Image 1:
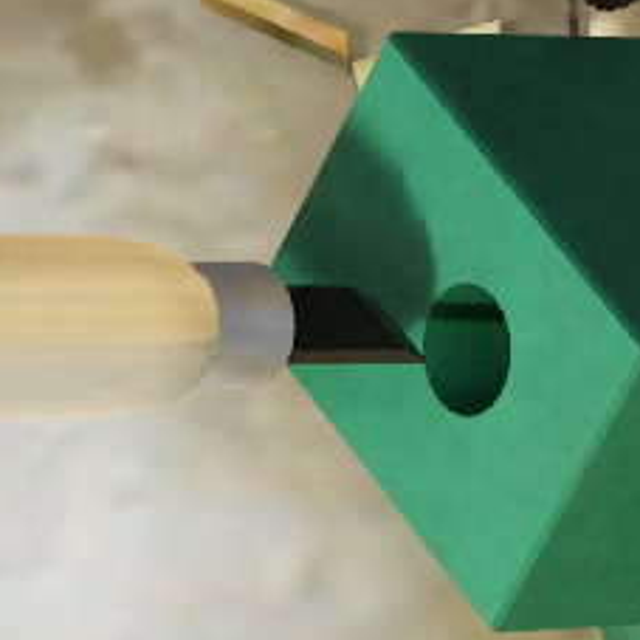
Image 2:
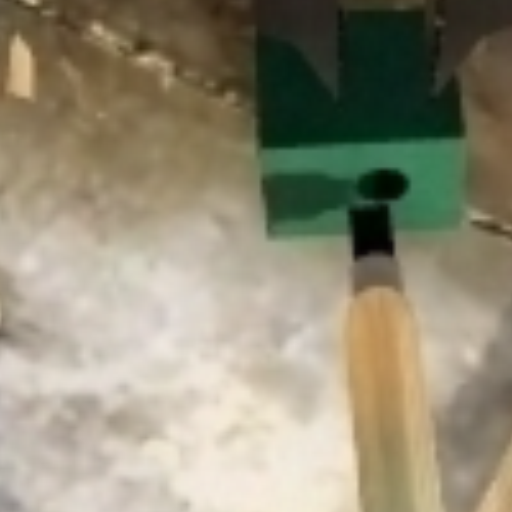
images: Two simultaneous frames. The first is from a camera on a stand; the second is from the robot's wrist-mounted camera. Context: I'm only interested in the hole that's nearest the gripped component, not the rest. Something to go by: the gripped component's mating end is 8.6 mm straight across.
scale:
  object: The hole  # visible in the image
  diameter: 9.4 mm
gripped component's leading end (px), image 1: (404, 327)
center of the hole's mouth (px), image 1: (466, 349)
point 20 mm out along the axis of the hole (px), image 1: (241, 354)
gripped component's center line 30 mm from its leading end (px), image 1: (67, 330)
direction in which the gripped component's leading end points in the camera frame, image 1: [0.68, -0.05, 0.73]
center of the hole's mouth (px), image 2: (382, 186)
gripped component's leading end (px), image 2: (368, 205)
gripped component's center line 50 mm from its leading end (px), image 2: (395, 457)
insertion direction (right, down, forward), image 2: [-0.07, -0.79, 0.61]
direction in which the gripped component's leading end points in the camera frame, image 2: [-0.10, -0.77, 0.63]
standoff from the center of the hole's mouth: 3.9 mm
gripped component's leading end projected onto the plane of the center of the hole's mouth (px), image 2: (367, 187)
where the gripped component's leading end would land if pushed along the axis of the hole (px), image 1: (447, 327)

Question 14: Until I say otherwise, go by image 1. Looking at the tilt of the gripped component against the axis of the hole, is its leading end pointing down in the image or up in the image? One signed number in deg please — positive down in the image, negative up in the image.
0

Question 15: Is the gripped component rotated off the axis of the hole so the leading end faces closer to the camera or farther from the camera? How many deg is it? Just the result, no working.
farther, 2°

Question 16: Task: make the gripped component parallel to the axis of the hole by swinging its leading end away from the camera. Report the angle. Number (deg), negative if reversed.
-2

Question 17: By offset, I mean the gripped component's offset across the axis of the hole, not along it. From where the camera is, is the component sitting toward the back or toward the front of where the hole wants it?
back

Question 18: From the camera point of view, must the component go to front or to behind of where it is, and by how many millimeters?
To front, 2.0 mm

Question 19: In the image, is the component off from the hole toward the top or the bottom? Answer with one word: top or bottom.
top
